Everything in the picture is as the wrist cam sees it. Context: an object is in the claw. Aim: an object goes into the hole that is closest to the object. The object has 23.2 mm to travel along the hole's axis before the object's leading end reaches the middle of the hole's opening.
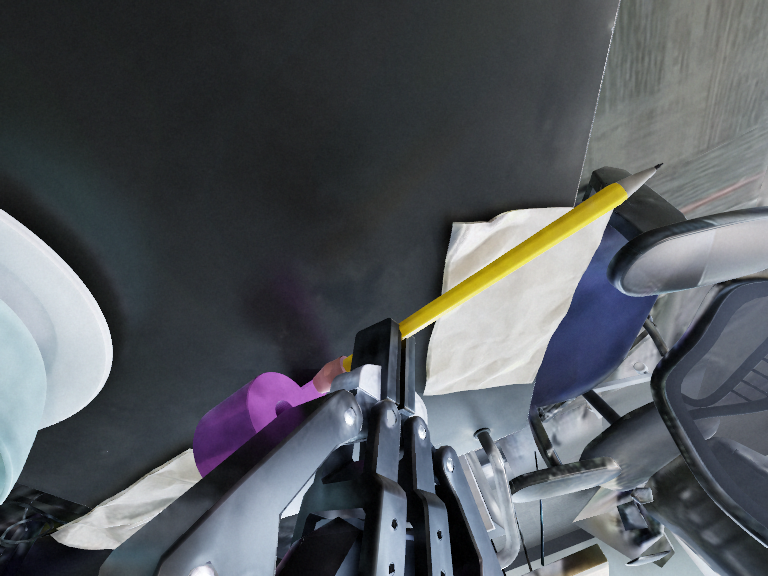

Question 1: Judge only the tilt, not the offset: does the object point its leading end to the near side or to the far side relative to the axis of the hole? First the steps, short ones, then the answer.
Leading end at [316, 386]
50 mm back along its center line: [392, 337]
If it were straight, that would be at [395, 332]
The difference has a component of 4.5 px to the near side
At about 0.56 px/mm, that's 4.5 / 0.56 = 8.0 mm
Its back end leans asin(8.0 / 50) = 9° that way, so its leading end points to the far side
Answer: Far side
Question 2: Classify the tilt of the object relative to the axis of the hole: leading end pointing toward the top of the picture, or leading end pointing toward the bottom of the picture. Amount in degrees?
Up, 1°
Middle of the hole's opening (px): [286, 413]
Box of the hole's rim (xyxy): [275, 400, 296, 427]
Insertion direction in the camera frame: [-0.79, 0.57, 0.20]
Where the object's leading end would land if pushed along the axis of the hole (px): [283, 409]
